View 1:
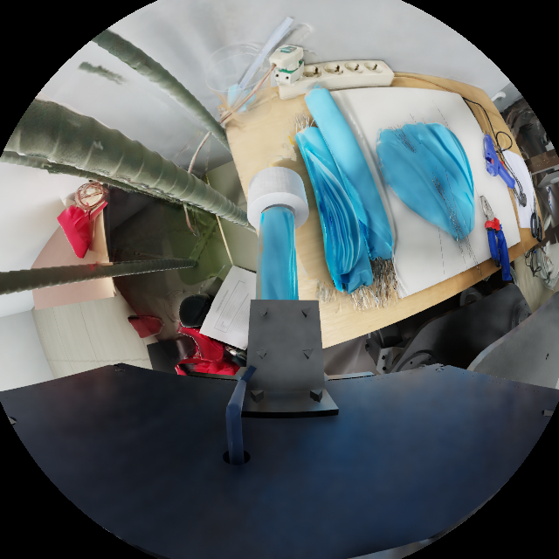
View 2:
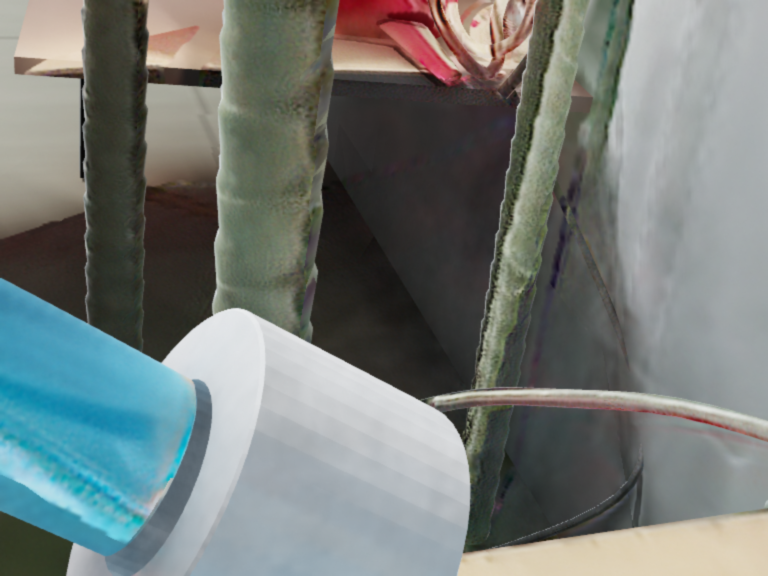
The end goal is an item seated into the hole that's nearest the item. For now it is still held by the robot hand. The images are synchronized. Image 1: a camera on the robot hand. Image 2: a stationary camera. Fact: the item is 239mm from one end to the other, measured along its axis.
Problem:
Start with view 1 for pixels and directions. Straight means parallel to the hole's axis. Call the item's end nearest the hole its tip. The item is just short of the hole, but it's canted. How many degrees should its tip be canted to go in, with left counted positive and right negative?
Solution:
+3°
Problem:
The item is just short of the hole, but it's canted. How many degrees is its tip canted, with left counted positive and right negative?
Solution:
-3°
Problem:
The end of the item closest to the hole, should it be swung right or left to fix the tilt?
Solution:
It should be swung left.
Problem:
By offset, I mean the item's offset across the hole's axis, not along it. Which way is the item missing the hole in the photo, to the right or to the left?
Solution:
It's missing it to the left.
